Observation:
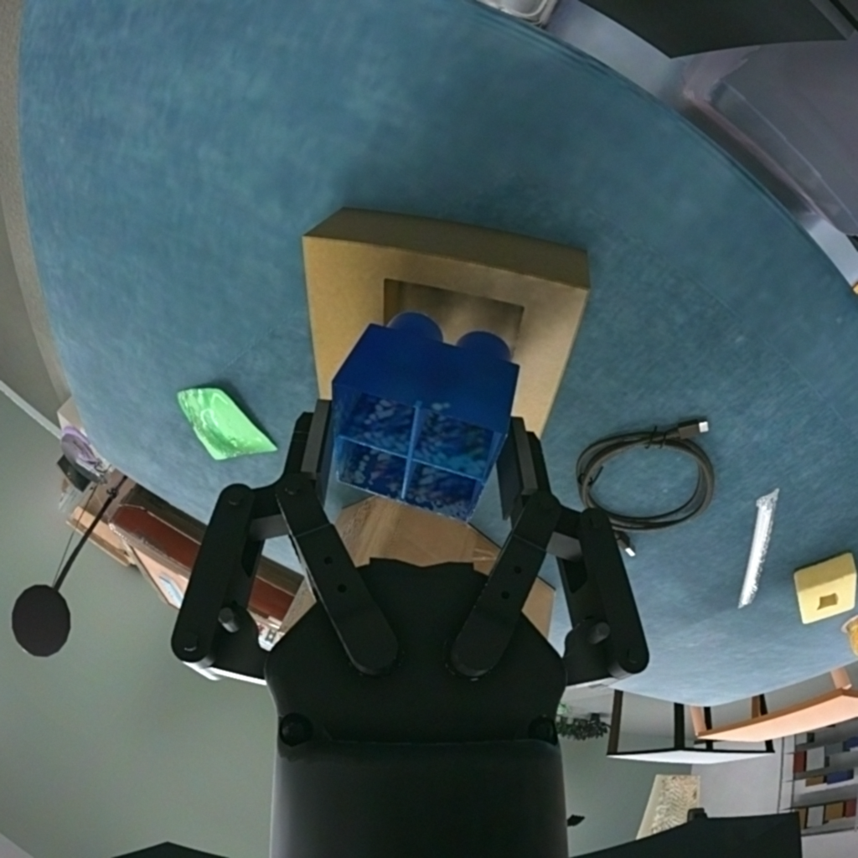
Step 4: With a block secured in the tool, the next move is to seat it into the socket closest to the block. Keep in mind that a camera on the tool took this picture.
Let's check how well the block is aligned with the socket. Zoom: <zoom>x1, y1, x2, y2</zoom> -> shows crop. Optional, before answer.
<zoom>320, 230, 600, 510</zoom>
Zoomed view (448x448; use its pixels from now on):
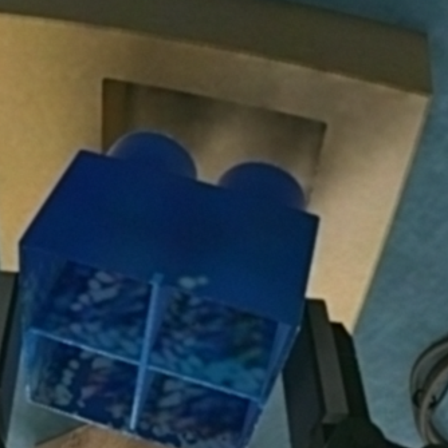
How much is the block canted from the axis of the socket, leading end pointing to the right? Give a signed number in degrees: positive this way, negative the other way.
-1
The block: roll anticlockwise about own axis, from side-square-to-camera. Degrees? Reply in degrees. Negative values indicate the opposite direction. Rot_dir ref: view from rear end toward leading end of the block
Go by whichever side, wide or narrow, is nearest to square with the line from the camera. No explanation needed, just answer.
7
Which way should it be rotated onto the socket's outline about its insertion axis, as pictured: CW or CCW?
CCW
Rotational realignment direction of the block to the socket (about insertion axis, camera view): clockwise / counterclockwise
counterclockwise
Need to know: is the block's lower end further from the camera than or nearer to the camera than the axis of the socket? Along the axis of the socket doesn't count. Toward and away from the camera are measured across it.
further
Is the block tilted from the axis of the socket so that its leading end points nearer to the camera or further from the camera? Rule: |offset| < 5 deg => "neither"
neither
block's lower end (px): (199, 221)
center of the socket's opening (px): (201, 190)
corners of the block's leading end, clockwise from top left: (116, 118), (316, 173), (268, 311), (103, 262)
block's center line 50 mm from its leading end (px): (151, 343)
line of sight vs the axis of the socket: 37 deg
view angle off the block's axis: 41 deg
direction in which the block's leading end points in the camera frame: [0.27, -0.71, 0.65]
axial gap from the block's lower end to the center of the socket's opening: 12.7 mm
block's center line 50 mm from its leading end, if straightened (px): (150, 340)
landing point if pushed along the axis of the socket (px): (209, 197)
